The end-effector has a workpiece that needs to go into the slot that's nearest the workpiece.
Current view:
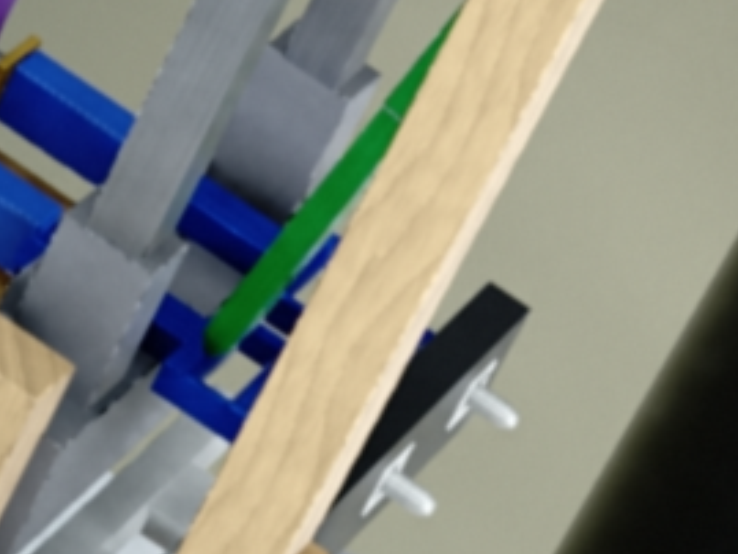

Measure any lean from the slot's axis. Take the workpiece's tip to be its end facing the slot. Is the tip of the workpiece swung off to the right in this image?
No.
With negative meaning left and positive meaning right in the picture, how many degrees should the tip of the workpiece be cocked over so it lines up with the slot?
9°
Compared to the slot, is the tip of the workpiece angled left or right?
Left.
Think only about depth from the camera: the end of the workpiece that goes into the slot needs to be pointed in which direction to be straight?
Toward the camera
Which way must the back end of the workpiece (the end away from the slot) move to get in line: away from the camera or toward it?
Away from the camera
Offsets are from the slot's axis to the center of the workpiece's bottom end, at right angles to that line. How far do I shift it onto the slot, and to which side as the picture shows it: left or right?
4.0 mm to the right
